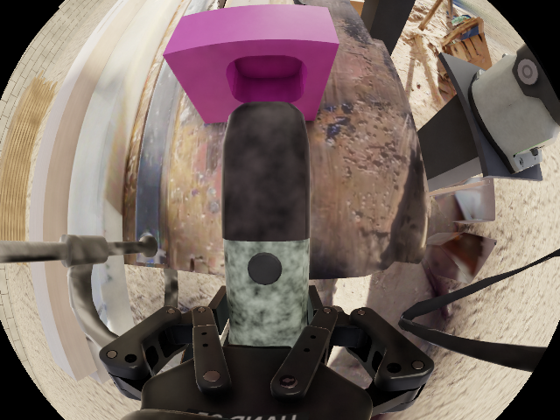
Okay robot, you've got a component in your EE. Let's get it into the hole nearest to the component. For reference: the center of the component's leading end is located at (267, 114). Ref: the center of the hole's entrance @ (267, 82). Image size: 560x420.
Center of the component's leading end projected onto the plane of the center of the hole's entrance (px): (267, 82)
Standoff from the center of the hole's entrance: 32.6 mm
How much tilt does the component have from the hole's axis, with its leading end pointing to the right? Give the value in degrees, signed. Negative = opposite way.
0
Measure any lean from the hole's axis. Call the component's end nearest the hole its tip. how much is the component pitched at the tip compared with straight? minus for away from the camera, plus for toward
+8°
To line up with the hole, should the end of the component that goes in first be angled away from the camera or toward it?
away
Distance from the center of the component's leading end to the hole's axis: 1.1 mm
